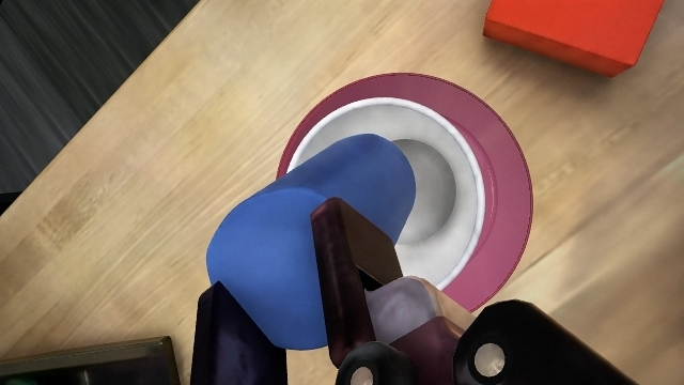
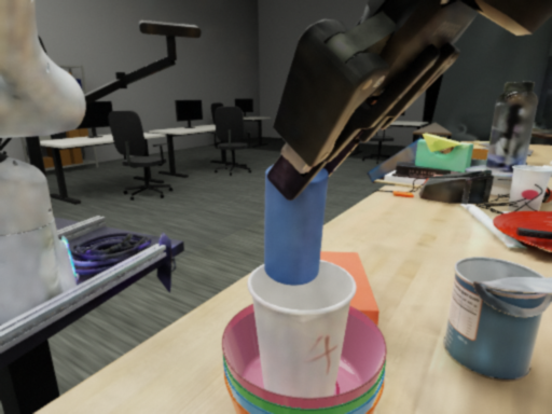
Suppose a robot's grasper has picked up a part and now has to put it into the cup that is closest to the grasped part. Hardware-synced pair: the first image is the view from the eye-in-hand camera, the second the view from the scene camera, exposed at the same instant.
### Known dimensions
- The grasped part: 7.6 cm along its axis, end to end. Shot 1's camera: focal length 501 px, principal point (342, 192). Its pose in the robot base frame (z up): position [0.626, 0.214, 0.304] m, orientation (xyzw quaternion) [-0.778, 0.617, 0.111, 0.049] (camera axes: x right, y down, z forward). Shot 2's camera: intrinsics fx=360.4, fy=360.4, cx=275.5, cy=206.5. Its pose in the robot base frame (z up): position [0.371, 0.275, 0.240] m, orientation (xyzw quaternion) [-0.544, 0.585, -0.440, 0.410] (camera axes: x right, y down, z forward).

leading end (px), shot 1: (362, 186)
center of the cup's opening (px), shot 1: (377, 206)
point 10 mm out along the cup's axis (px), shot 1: (372, 208)
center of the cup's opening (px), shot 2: (301, 280)
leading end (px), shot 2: (291, 268)
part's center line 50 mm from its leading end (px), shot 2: (296, 206)
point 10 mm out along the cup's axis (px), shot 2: (301, 267)
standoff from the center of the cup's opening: 6.8 mm
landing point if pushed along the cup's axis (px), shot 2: (291, 276)
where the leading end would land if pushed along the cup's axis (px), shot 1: (365, 185)
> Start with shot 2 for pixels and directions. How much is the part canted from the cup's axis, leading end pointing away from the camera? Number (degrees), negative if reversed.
10.9
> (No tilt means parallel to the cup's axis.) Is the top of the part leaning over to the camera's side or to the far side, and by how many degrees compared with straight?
To the camera's side, 10.9 degrees.
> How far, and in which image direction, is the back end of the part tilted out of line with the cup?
3.0° to the right
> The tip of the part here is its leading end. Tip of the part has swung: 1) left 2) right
1
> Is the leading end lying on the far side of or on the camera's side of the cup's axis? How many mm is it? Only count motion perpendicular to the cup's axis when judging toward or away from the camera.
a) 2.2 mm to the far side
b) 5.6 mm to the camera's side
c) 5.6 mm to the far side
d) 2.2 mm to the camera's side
c
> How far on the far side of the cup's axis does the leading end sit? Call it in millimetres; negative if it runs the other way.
5.6
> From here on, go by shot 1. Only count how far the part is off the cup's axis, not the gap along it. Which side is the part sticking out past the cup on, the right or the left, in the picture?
left
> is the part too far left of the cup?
yes
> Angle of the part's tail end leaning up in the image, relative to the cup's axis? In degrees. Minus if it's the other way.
-11.3
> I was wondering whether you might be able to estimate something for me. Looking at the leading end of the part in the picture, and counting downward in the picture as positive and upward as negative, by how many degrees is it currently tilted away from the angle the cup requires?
-11.3°
